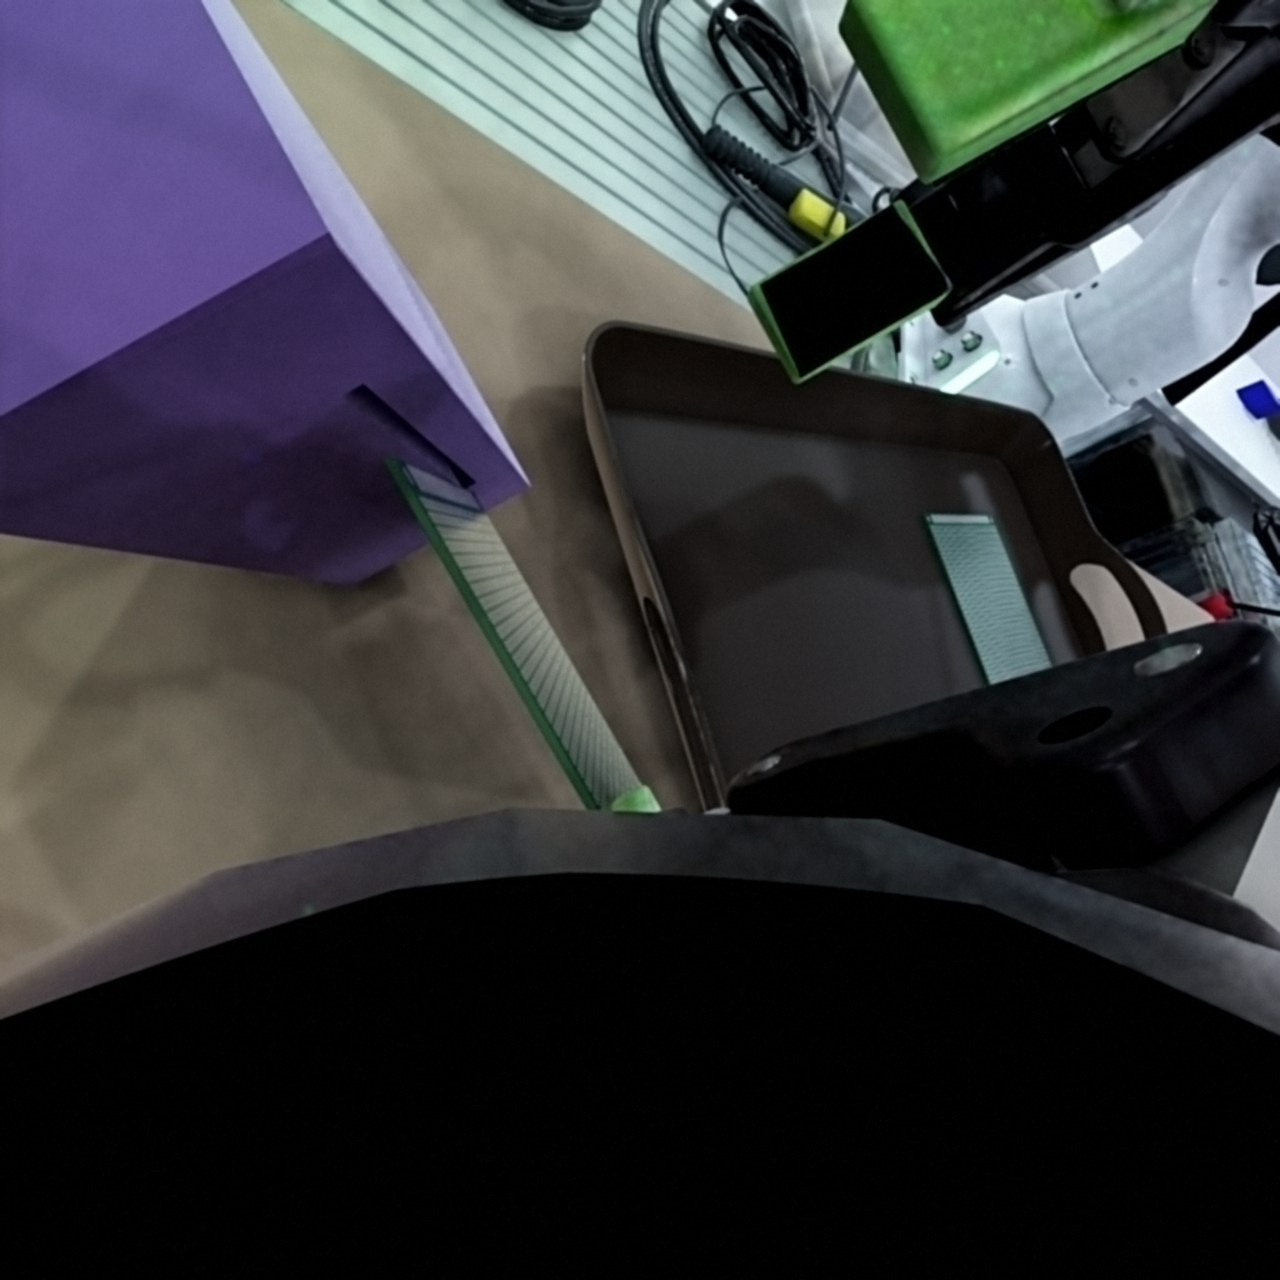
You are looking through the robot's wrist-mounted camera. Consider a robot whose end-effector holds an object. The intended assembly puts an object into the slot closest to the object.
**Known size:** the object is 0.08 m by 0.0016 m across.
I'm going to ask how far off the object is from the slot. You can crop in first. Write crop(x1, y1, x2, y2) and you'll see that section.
crop(100, 260, 770, 930)
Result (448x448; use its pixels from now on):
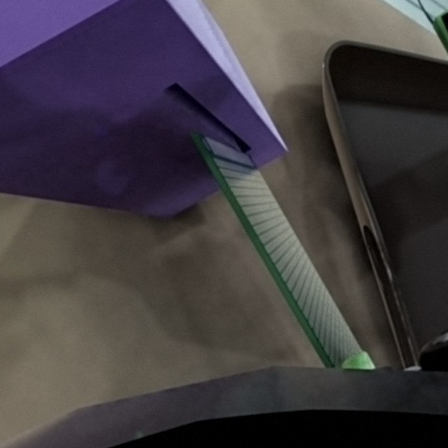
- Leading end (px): (226, 147)
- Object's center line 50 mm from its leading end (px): (312, 294)
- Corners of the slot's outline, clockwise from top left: (160, 91), (176, 82), (251, 148), (242, 153)
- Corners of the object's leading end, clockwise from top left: (189, 134), (195, 130), (250, 155), (246, 157)
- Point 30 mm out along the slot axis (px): (269, 221)
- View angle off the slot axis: 73°
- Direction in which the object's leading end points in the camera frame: [-0.49, -0.87, -0.11]
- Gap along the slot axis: 4 mm
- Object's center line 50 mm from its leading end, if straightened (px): (310, 297)
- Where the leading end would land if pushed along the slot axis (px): (219, 133)

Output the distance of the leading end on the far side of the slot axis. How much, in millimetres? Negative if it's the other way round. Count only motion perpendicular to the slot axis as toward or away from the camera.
6

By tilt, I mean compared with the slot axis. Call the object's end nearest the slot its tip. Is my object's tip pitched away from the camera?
No.

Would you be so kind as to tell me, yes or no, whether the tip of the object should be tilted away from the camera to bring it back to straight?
Yes
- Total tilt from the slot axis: 6°
